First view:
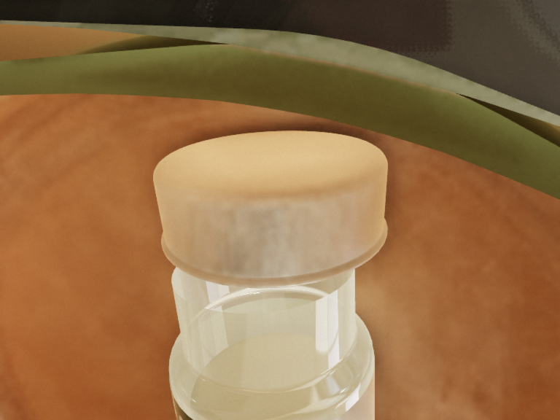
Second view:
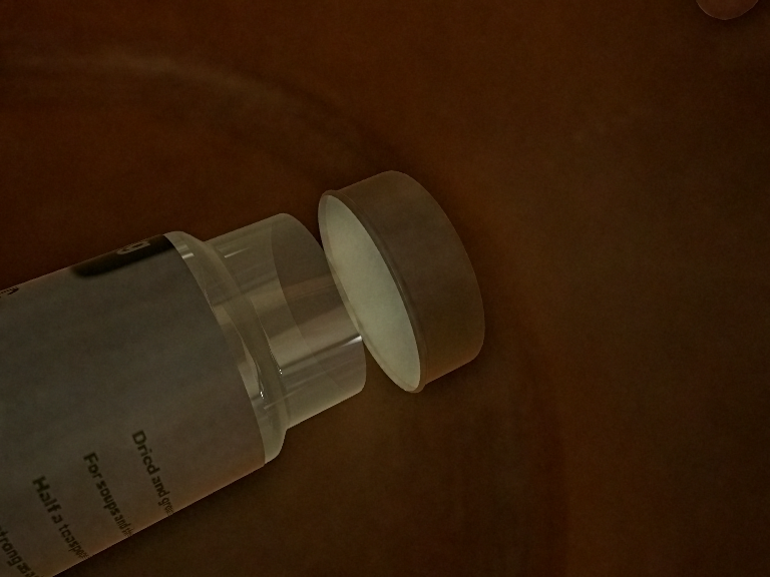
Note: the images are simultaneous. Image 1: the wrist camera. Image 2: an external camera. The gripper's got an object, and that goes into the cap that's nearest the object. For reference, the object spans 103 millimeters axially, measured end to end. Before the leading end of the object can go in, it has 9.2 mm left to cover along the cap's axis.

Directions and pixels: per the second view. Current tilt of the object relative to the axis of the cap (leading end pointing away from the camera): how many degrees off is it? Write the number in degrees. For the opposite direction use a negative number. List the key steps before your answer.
If it were straight, the object would be seen about 79° from end-on
It's seen about 73° from end-on
Its back end leans 79 - 73 = 6° towards the camera, so its leading end points away from the camera
Answer: 6
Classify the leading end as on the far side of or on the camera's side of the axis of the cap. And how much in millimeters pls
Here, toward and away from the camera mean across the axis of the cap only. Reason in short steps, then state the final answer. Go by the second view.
The second view: leading end at x=315, y=305, cap at x=366, y=294
The first view: leading end at x=263, y=262, cap at x=274, y=224
Let g be the gap along the axis, d the offset away from the second view's camera, and s the offset downward in the second view
s ≈ -2.1 mm
In the second view it looks 9.5 mm out along the axis: 0.97 g + 0.26 d = 9.5
In the first view it looks 7.6 mm out along the axis: 0.9 g - 0.42 d - 0.11 s = 7.6
Solving: g = 9.2 mm, d = 2.2 mm
Answer: 2.2 mm to the far side
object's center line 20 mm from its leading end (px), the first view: x=271, y=346
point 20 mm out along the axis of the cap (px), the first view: x=279, y=310
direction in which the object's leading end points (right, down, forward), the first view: [-0.07, -0.95, -0.30]
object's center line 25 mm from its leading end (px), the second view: x=186, y=361
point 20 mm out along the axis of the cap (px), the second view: x=267, y=339
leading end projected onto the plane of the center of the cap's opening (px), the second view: x=359, y=285
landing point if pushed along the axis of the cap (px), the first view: x=260, y=221
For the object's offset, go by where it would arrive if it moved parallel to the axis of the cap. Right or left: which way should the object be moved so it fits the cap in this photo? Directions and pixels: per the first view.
right
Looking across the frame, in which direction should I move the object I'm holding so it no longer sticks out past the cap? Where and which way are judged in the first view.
To the right.
